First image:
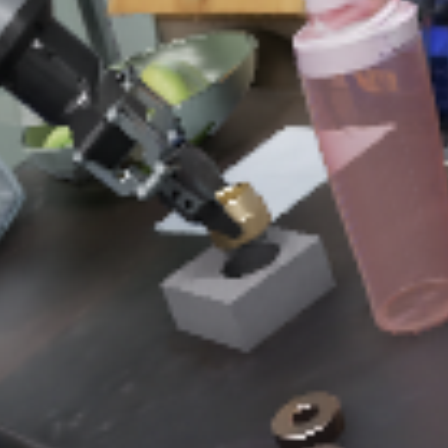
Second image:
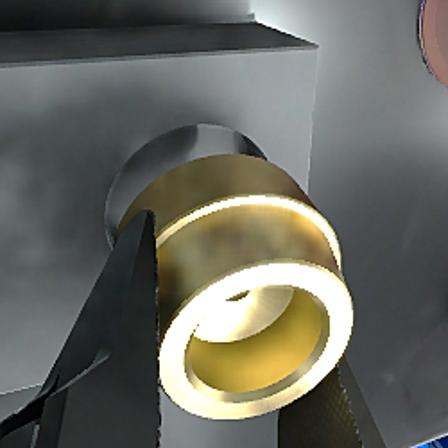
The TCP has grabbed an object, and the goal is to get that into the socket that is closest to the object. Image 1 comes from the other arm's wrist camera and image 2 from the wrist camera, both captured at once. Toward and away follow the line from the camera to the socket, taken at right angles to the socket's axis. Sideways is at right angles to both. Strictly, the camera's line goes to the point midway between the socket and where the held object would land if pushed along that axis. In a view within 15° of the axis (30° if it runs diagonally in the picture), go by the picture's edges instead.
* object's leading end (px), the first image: x=243, y=231
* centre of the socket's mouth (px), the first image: x=250, y=260
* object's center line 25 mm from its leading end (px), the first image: x=227, y=198
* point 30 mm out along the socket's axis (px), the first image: x=237, y=219
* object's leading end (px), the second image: x=215, y=242
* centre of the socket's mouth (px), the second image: x=194, y=208
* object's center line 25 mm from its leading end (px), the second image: x=255, y=336
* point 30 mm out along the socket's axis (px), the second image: x=243, y=283
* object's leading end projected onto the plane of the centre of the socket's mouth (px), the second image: x=187, y=200
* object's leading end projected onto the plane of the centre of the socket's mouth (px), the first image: x=252, y=257
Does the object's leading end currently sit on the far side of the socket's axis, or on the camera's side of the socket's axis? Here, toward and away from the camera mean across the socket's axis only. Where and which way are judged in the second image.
camera's side
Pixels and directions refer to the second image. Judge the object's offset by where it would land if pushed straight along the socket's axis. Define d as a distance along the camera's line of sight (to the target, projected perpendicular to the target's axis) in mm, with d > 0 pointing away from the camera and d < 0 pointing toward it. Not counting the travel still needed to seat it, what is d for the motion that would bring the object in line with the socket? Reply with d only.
3.0
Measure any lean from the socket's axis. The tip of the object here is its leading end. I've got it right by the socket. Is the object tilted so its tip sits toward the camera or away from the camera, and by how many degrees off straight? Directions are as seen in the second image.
Tip toward the camera, 2.2°
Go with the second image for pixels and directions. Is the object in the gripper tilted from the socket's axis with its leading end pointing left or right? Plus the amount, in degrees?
right, 6.4°
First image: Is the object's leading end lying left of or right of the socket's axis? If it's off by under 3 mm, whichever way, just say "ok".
ok
